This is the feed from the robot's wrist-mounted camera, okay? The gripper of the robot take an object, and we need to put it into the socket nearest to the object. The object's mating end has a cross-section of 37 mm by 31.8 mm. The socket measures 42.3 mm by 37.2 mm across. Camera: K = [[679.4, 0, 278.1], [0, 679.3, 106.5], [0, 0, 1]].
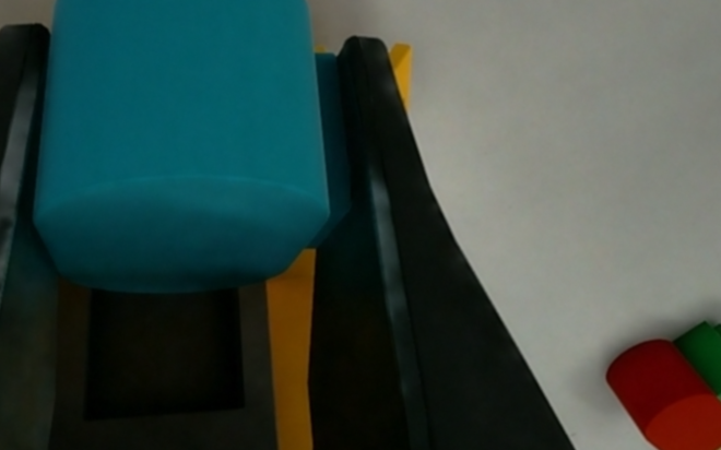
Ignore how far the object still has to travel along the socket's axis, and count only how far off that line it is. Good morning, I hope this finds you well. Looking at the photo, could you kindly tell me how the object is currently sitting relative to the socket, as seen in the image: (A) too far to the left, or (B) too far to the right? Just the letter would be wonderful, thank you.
A
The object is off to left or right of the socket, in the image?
Left
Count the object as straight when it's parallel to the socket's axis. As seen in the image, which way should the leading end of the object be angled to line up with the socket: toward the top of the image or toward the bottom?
bottom
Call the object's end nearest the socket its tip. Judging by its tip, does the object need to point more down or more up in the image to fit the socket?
down
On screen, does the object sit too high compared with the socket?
Yes
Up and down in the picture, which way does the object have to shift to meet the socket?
Down
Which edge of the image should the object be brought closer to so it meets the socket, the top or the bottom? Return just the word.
bottom
